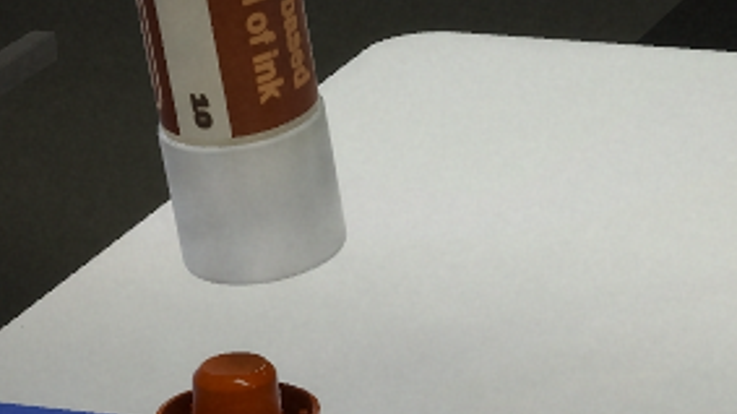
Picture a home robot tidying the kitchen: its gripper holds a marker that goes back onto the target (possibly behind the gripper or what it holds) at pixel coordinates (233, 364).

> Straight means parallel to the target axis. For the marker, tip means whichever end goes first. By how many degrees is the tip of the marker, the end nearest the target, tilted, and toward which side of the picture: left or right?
6° to the right
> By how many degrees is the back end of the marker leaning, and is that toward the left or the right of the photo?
6°, toward the left.
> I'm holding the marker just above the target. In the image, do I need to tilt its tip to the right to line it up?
No
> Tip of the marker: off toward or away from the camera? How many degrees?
Away, 4°
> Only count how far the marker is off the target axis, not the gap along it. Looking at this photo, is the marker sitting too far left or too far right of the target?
It's sitting too far right.
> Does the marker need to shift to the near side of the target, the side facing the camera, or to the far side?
near
